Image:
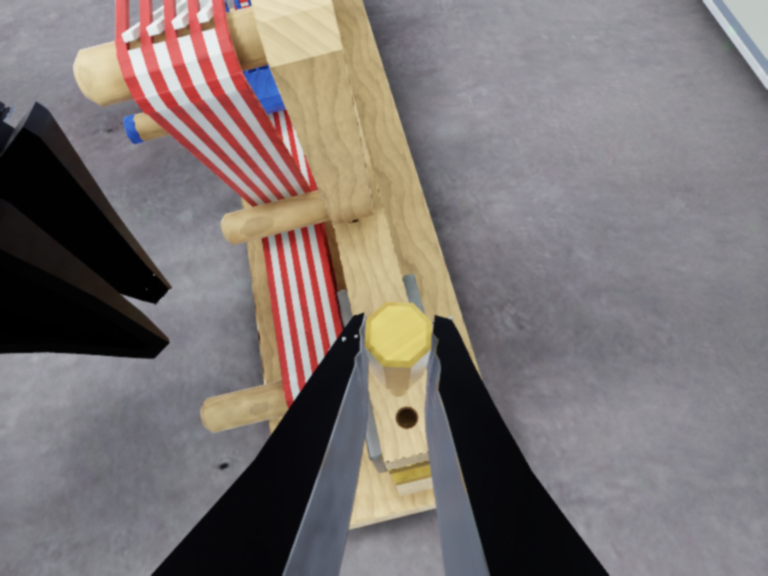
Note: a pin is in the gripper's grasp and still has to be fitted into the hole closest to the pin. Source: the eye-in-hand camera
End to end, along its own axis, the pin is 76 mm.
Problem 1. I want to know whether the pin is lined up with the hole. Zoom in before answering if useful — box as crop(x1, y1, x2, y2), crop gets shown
crop(330, 300, 460, 430)
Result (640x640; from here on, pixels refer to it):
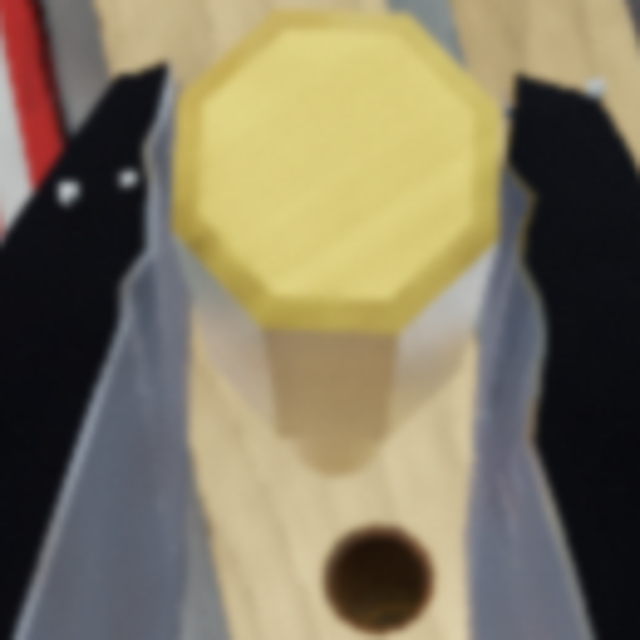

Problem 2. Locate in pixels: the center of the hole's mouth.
(378,578)

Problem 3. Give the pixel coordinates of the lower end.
(336,428)

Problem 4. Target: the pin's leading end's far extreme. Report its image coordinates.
(323,379)

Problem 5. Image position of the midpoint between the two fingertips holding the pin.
(339,167)

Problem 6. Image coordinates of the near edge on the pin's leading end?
(349,477)

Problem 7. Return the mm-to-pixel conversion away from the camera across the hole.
14.1

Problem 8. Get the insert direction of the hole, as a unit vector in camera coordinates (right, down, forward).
[0.11, 0.48, 0.87]

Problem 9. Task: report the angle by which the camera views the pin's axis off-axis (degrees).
7

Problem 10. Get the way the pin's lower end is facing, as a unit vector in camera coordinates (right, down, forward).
[0.02, 0.28, 0.96]

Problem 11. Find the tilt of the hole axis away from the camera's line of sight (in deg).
17

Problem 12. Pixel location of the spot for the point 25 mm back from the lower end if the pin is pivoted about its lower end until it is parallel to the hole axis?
(293,269)

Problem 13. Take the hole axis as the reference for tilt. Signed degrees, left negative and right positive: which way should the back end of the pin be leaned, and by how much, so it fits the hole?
-2°

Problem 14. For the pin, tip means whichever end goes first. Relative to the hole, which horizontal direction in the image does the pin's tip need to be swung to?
Right

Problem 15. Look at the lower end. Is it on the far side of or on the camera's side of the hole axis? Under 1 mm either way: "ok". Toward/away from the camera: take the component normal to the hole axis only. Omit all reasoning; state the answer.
ok

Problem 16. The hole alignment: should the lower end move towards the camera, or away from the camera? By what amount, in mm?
0.3 mm away

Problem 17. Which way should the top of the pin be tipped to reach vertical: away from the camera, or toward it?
away

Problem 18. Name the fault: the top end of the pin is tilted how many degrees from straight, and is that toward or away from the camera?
13 degrees toward the camera
